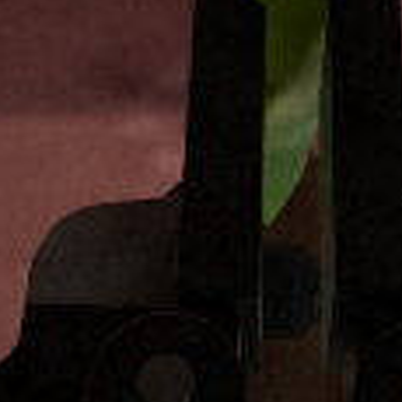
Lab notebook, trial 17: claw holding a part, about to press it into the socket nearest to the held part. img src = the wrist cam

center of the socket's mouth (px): (277, 289)
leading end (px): (267, 221)
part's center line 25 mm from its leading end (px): (274, 135)
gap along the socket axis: 3.9 mm
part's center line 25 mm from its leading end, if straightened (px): (270, 130)
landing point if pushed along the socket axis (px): (267, 233)
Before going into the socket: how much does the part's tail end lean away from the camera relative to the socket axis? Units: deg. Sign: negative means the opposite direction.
-2
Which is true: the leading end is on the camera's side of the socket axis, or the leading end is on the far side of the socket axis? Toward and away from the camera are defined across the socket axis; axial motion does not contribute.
far side
